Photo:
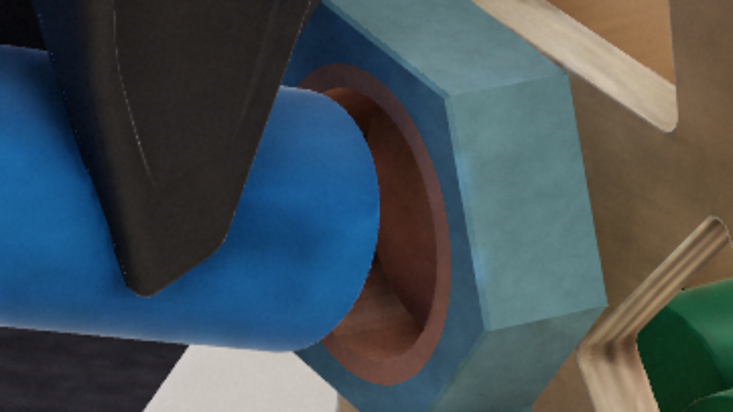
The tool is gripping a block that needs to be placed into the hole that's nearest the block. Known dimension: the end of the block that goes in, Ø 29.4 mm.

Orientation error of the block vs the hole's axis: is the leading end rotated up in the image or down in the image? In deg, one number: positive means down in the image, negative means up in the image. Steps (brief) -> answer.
Leading end at (291, 221)
30 mm back along its center line: (82, 195)
If it were straight, that would be at (55, 268)
The difference has a component of 65.4 px up in the image
At about 9.32 px/mm, that's 65.4 / 9.32 = 7.0 mm
Its back end leans asin(7.0 / 30) = 13° that way, so its leading end points down in the image
Answer: 13
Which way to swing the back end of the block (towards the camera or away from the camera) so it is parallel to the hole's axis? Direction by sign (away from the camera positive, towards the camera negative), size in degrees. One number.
13
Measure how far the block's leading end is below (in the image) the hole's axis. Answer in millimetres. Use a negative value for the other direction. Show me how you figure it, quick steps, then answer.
Leading end at (291, 221), hole at (360, 224)
Gap along the axis ≈ 8.7 mm
Pushed straight in, it lands at (357, 207)
Its miss has a component of 17.0 px up in the image
Scale that way ≈ 8.91 px/mm
Offset = 17.0 / 8.91 = 1.9 mm
Answer: -1.9
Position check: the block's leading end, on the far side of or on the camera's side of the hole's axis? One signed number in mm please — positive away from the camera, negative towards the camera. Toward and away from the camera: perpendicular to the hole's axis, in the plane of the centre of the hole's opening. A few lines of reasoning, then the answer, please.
Leading end at (291, 221), hole at (360, 224)
Gap along the axis ≈ 8.7 mm
Pushed straight in, it lands at (357, 207)
Its miss has a component of 1.1 px towards the camera
Scale that way ≈ 4.59 px/mm
Offset = 1.1 / 4.59 = 0.2 mm
Answer: -0.2
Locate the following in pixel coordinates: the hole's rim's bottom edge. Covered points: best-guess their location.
(387, 360)
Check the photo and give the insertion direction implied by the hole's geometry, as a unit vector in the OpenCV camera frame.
[0.81, -0.18, 0.56]
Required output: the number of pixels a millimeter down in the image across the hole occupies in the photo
8.9
